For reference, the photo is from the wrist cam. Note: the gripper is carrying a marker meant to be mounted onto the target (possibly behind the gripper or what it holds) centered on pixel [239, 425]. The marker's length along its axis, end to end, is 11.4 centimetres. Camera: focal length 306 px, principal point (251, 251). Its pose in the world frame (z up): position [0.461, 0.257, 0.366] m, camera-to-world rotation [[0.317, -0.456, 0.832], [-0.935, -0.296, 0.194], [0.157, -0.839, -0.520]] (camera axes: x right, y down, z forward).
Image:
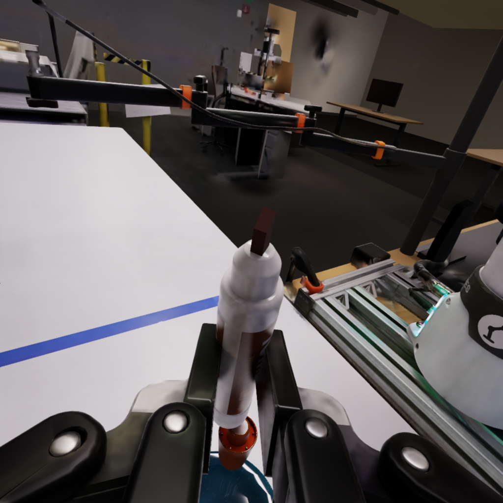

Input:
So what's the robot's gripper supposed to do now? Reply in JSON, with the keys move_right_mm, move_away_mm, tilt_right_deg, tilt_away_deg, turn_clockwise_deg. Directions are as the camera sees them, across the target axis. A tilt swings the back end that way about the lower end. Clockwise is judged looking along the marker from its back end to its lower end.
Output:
{"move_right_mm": 6.7, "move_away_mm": -2.9, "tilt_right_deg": 0, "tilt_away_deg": 12, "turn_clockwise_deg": 0}
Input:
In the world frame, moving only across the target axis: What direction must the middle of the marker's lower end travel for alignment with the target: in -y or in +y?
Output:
-y
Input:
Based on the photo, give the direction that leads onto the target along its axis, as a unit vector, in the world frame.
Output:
[0.00, 0.00, -1.00]
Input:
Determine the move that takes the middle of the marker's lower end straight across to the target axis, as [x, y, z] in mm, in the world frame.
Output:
[-1.8, -7.1, 0.0]
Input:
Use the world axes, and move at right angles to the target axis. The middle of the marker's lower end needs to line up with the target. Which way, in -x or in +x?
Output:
-x
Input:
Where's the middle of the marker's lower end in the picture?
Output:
(229, 407)
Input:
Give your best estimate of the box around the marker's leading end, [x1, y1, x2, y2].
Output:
[209, 388, 248, 428]
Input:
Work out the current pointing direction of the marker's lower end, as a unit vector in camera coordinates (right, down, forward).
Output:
[-0.12, 0.71, 0.69]
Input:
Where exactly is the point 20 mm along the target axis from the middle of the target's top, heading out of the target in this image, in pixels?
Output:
(245, 401)
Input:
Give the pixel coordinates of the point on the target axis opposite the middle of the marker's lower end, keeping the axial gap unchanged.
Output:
(241, 417)
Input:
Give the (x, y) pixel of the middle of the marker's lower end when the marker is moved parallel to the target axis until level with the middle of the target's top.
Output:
(227, 416)
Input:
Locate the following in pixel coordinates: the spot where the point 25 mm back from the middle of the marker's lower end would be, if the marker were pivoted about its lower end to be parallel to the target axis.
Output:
(236, 373)
